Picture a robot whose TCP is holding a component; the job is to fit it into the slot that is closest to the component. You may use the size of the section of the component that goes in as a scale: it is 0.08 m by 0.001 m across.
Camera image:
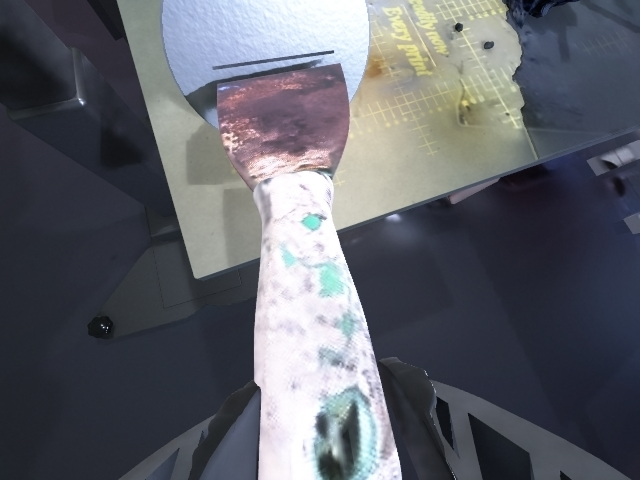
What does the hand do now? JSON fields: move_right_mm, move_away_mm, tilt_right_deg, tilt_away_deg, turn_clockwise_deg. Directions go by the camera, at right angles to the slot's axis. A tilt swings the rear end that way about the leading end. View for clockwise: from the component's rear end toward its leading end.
{"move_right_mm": 0.5, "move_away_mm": -3.5, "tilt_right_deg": 5, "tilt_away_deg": 1, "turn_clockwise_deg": 4}

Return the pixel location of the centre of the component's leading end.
(279, 74)

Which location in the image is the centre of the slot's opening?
(274, 59)

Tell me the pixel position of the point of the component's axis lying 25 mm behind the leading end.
(281, 93)

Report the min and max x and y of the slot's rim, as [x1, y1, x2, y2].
[212, 50, 334, 69]

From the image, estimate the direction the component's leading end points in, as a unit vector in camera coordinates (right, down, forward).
[-0.15, -0.80, 0.58]

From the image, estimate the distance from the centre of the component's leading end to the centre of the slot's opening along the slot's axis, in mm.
12.6

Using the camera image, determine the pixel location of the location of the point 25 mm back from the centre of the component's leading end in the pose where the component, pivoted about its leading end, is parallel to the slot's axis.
(285, 92)

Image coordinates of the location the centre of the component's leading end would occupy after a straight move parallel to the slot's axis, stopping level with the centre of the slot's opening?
(276, 65)
